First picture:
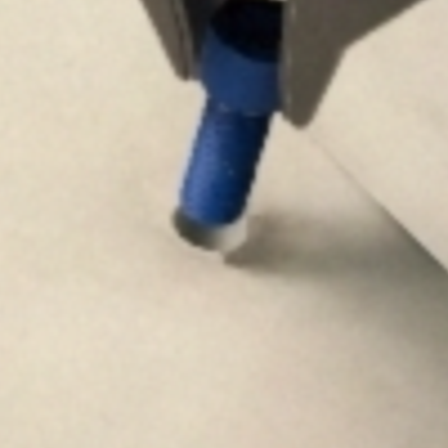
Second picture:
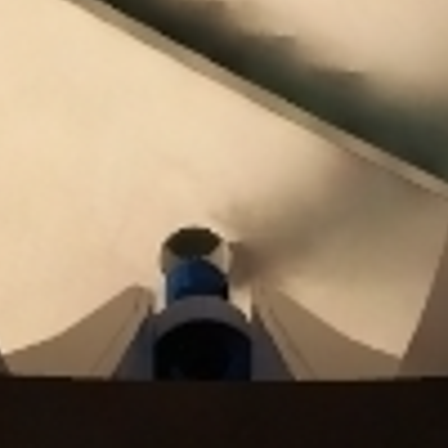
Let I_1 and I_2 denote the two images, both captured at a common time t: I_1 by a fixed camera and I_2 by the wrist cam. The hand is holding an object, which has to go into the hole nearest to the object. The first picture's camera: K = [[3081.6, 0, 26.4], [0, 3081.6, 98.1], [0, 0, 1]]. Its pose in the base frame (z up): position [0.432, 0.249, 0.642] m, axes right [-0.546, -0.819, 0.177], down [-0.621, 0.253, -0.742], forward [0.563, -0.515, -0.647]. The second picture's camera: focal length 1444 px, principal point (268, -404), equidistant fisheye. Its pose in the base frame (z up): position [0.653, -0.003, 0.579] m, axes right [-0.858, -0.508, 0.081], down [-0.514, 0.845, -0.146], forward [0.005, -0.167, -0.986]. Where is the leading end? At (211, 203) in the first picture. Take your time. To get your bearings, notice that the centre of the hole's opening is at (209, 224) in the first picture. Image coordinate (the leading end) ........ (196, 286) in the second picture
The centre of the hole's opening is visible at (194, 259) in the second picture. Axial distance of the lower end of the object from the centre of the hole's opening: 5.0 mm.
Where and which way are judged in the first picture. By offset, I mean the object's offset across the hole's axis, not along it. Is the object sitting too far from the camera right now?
No

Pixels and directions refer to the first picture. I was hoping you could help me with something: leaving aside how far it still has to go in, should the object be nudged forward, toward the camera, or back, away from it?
back

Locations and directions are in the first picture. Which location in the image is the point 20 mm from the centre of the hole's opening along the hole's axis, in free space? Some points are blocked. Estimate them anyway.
(246, 100)

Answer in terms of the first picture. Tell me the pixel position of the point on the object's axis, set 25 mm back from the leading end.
(257, 46)

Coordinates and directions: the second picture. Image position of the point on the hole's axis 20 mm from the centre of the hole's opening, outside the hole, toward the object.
(200, 310)

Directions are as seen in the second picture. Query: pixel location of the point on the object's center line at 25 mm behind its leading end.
(203, 360)

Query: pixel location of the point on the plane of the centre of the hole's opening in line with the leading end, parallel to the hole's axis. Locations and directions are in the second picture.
(195, 274)

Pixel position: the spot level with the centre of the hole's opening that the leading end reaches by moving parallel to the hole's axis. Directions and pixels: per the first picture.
(202, 234)
